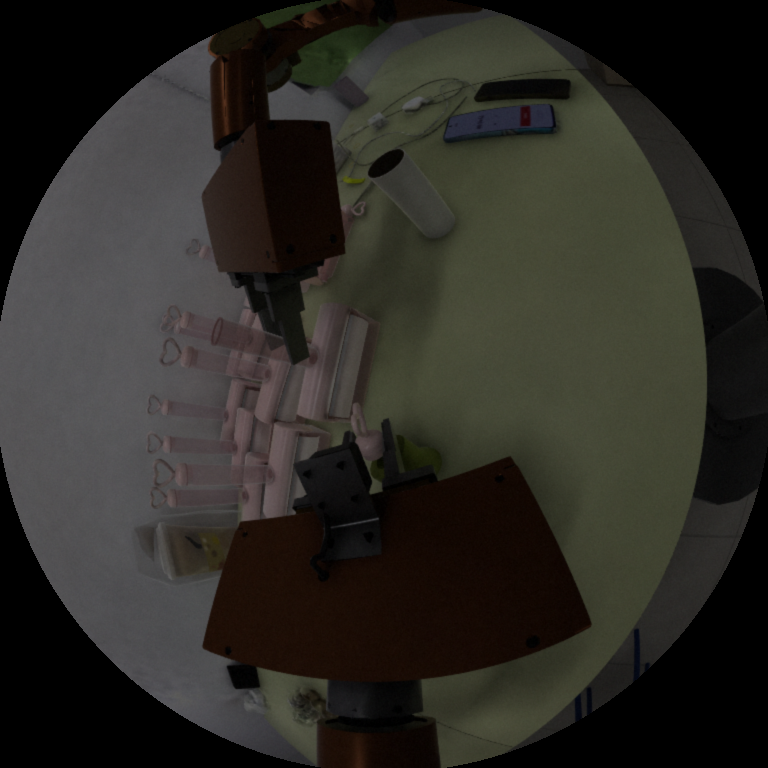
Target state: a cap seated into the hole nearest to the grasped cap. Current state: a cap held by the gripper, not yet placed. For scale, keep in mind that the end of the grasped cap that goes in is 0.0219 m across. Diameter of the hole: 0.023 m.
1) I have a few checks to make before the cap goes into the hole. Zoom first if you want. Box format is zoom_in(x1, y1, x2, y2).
zoom_in(290, 390, 410, 510)
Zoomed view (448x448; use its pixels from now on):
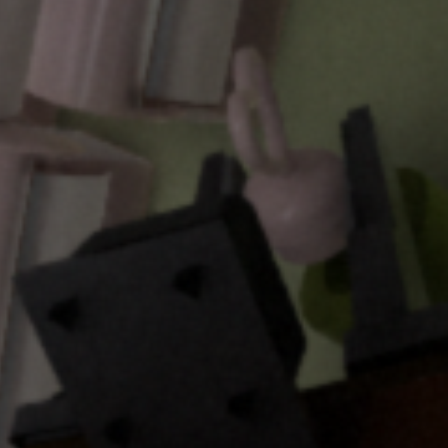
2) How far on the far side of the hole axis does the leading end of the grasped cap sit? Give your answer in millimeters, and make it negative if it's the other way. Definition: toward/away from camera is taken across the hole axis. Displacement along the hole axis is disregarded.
-2
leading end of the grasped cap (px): (316,230)
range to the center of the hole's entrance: 20.8 cm
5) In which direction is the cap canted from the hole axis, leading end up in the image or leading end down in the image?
down
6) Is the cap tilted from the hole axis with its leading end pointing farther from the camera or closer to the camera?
farther
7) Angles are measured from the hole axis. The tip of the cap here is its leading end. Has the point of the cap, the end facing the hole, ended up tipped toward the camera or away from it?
Away from it
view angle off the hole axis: 63°
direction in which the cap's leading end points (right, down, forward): [0.35, 0.83, 0.43]
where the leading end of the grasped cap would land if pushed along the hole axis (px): (358,258)
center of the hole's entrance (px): (361,246)
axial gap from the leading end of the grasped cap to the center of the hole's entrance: 11 mm
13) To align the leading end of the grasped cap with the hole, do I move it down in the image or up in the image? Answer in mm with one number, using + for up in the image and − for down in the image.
2
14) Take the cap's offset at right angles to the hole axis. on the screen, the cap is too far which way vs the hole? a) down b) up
a
